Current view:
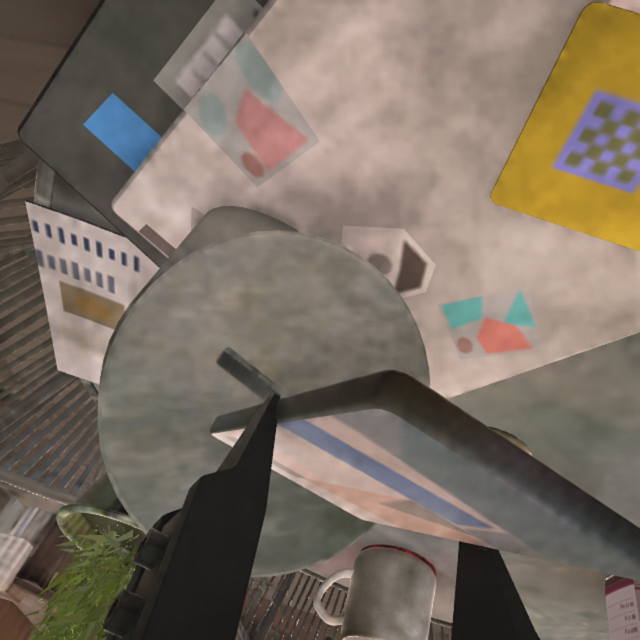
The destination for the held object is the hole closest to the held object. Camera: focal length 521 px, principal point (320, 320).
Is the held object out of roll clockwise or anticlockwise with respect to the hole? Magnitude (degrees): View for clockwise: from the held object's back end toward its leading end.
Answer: 6° anticlockwise

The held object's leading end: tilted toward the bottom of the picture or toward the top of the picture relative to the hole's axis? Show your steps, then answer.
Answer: Leading end at (291, 469)
50 mm back along its center line: (364, 474)
If it were straight, that would be at (357, 527)
The difference has a component of 49.2 px toward the top of the picture
At about 3.94 px/mm, that's 49.2 / 3.94 = 12.5 mm
Its back end leans asin(12.5 / 50) = 14° that way, so its leading end points toward the bottom of the picture
Final answer: down

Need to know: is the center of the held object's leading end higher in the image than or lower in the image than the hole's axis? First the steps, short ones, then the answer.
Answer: Leading end at (291, 469), hole at (285, 404)
Gap along the axis ≈ 27.9 mm
Pushed straight in, it lands at (267, 448)
Its miss has a component of 43.2 px toward the bottom of the picture
Scale that way ≈ 2.55 px/mm
Offset = 43.2 / 2.55 = 16.9 mm
Final answer: lower

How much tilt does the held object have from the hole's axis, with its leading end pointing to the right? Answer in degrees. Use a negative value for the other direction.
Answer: -3
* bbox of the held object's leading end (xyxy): [208, 416, 367, 519]
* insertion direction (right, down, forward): [-0.38, -0.02, 0.92]
